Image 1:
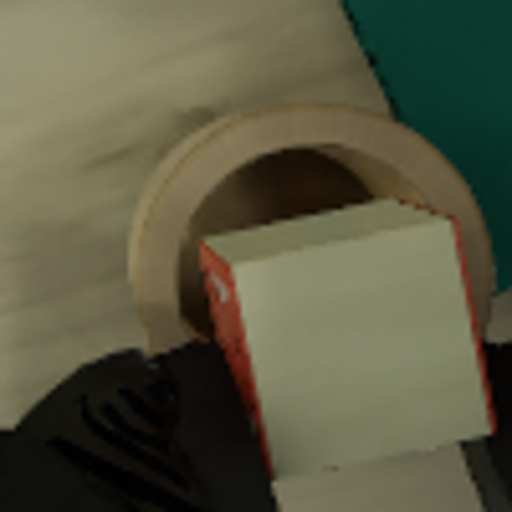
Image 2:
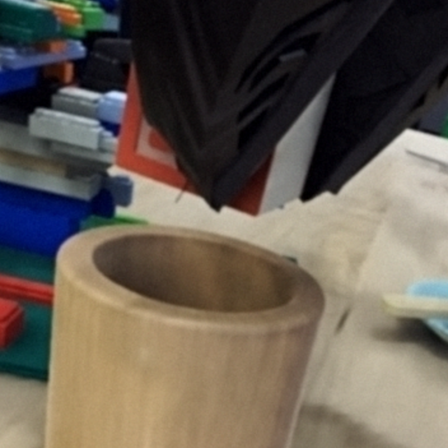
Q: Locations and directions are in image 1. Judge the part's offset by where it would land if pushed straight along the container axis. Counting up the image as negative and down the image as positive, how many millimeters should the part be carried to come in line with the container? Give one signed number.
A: -2.7 mm
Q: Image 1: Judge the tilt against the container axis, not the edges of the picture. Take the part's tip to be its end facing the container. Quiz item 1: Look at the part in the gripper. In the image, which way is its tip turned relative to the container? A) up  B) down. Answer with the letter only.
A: A
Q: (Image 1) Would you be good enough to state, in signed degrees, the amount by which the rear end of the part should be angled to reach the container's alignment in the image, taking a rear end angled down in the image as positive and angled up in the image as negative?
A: -3°
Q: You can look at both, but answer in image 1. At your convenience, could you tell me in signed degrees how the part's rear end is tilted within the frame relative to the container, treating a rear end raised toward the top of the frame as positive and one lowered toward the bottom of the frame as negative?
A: -3°
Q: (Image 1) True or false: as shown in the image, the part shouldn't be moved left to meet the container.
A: True
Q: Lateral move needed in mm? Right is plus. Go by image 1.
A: 2.8 mm
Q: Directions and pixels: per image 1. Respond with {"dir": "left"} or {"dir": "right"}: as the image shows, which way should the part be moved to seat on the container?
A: {"dir": "right"}
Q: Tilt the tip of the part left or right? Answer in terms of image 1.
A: Right
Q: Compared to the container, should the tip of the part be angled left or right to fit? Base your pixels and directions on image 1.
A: Right.
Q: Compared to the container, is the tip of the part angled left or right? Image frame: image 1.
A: Left.
